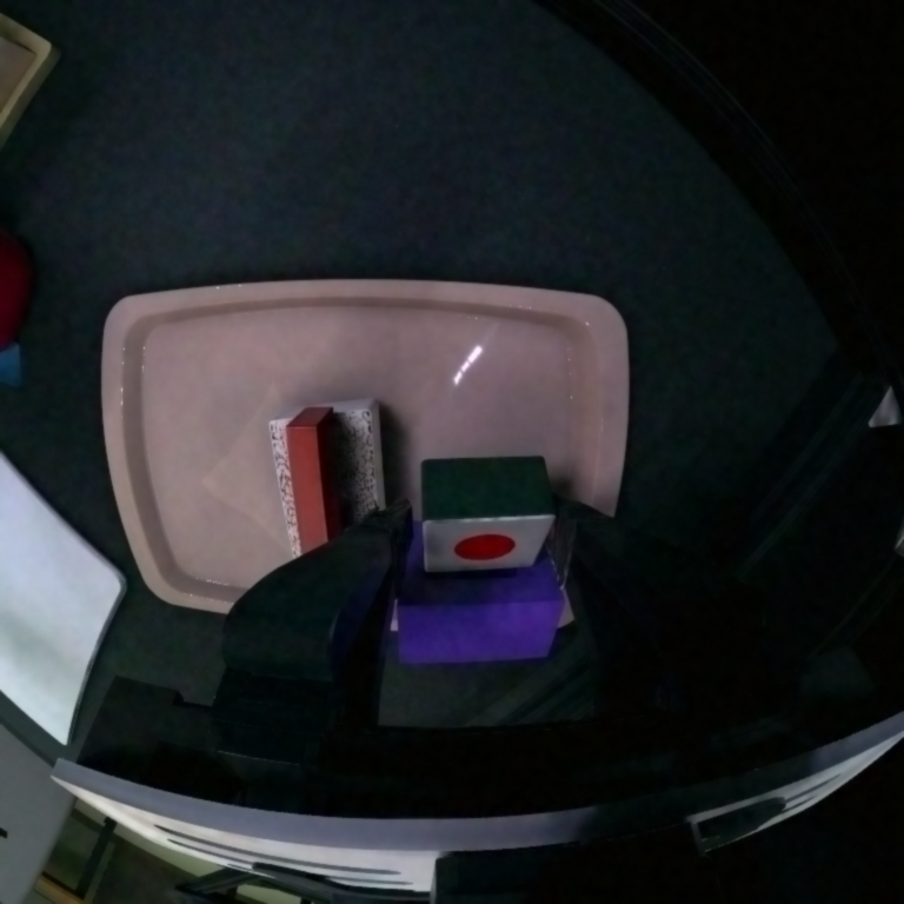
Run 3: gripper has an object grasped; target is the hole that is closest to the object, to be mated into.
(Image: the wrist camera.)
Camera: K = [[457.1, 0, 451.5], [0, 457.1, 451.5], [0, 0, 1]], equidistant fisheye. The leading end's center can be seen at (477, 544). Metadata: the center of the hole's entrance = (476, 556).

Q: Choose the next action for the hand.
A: Swing the object's rear end 22.5° away from the viewer, pivoting on its leading end. Then slide it straight in.

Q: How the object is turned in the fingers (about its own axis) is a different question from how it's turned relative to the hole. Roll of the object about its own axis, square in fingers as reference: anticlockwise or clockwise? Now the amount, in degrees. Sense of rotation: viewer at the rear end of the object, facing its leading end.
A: 2.8° anticlockwise

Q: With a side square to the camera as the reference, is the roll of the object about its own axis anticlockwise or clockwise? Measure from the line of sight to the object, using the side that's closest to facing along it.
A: Anticlockwise

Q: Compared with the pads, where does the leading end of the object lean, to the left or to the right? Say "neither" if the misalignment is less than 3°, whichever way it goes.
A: neither
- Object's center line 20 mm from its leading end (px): (481, 515)
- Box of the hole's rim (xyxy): [422, 536, 535, 579]
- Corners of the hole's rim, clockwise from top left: (422, 537), (523, 536), (535, 576), (423, 579)
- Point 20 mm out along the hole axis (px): (482, 512)
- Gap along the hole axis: 5.7 mm
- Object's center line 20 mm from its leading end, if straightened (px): (482, 497)
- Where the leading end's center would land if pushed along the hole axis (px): (475, 556)
